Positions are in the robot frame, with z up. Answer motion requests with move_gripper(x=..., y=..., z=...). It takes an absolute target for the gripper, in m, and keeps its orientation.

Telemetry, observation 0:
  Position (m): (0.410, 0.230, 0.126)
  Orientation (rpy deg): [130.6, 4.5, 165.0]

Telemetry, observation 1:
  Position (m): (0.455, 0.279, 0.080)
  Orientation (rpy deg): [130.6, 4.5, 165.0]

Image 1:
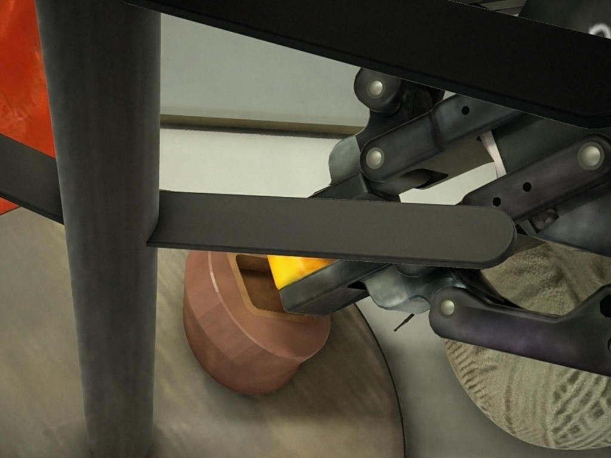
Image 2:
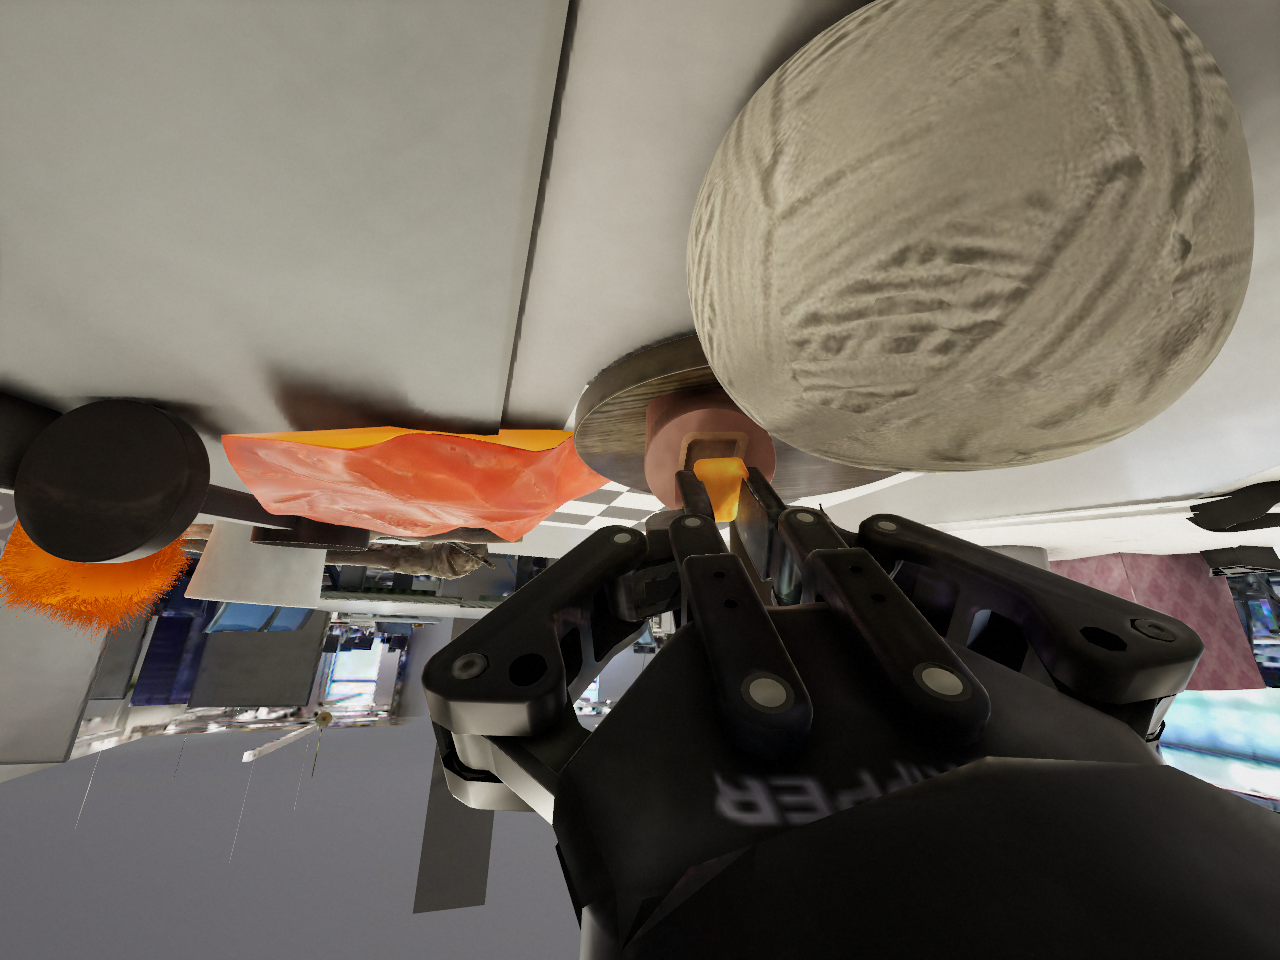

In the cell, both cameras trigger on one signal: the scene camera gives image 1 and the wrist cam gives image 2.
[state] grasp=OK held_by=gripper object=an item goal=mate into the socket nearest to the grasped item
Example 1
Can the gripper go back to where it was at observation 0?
move_gripper(x=0.410, y=0.230, z=0.126)
